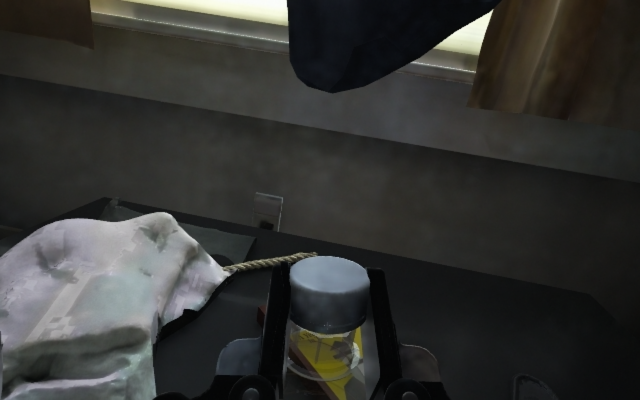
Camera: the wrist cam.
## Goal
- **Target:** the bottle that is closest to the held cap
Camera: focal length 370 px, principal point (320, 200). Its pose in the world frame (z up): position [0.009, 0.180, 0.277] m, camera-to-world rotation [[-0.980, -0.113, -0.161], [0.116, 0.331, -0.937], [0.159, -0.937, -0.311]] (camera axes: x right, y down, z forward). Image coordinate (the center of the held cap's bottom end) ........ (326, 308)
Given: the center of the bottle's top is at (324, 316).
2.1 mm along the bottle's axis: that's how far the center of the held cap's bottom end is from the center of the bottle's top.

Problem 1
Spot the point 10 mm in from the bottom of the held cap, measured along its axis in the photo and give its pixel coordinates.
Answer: (328, 283)
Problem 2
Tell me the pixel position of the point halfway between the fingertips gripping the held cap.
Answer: (326, 280)
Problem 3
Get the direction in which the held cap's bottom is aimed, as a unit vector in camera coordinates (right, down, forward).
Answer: [-0.06, 0.96, 0.28]
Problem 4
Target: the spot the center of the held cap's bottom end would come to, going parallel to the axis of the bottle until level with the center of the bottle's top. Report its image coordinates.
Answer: (325, 313)
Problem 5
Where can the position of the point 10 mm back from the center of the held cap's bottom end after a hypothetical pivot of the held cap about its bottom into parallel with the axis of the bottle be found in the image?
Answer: (331, 284)
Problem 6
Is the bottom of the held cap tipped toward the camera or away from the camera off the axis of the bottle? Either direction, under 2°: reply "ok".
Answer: ok
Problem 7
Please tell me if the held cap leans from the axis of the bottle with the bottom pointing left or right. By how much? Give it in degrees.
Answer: 6° right
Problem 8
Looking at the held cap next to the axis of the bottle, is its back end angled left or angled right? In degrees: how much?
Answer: 6° left
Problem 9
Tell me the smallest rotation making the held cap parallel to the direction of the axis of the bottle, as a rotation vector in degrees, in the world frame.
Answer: [-3, -5, 0]
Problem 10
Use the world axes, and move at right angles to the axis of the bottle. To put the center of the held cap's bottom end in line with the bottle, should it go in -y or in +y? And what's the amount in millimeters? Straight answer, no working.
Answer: 1.4 mm +y
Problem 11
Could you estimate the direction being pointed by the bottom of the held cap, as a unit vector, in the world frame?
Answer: [-0.10, 0.05, -0.99]
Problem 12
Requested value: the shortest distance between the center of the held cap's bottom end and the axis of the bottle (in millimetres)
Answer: 1.5
